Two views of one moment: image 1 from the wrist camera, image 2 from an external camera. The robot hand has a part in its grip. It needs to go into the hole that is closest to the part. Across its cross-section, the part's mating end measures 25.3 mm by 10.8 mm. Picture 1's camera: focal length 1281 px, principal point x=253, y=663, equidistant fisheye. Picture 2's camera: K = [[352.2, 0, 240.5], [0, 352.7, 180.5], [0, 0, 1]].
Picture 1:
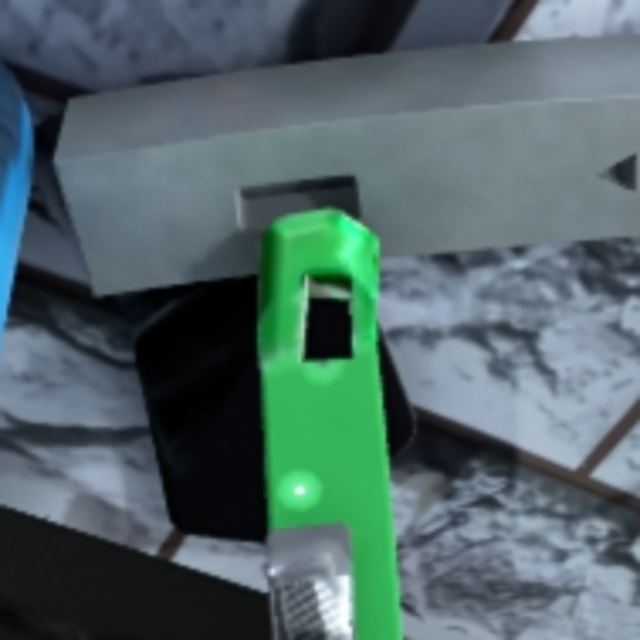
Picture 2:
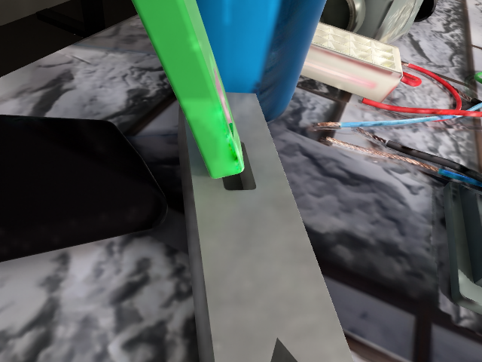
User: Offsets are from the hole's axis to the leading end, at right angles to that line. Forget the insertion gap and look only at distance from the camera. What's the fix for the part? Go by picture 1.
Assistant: Move it toward the camera.

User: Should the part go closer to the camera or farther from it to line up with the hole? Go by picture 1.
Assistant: Closer

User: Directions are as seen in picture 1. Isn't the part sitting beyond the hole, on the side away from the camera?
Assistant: Yes

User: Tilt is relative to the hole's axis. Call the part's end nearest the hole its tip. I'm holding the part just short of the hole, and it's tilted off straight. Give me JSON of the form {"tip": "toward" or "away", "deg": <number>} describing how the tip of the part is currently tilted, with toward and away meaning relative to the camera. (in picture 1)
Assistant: {"tip": "toward", "deg": 23.2}

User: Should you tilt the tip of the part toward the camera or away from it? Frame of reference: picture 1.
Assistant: away

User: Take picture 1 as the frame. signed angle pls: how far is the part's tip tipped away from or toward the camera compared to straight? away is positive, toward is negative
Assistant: -23.2°

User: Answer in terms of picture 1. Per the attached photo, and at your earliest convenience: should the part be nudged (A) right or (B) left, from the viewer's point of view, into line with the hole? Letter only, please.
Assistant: B

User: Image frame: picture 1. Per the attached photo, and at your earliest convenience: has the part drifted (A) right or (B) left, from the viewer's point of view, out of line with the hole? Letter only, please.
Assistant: A

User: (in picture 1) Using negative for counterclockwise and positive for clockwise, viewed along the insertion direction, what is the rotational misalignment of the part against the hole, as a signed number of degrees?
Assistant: +5.7°

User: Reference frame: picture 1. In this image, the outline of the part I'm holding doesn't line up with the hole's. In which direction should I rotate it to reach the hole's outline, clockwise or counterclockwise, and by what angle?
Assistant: Counterclockwise, 5.7°.

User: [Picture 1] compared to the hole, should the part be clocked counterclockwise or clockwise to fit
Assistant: counterclockwise
